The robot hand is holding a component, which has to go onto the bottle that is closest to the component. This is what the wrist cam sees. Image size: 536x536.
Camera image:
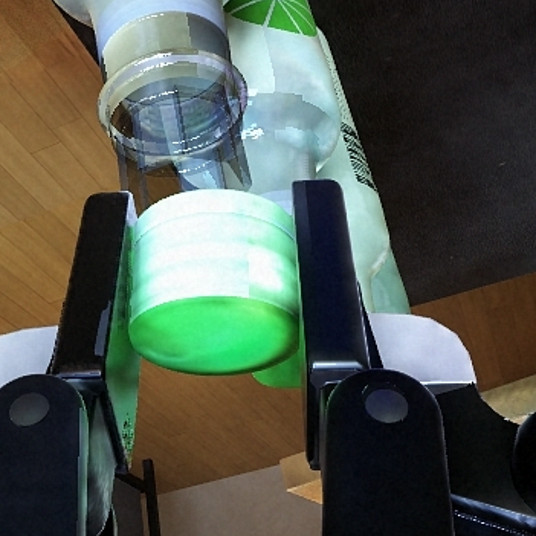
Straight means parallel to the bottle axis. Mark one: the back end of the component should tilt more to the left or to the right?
right
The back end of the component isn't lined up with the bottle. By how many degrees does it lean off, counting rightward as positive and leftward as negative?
-8°
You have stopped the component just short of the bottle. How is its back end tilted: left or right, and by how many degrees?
Left, 8°
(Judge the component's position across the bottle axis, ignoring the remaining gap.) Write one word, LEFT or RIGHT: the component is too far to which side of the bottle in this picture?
RIGHT
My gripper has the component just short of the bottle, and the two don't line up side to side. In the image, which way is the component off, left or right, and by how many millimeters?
Right, 3.0 mm
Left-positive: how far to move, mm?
3.0 mm
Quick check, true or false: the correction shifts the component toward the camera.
True
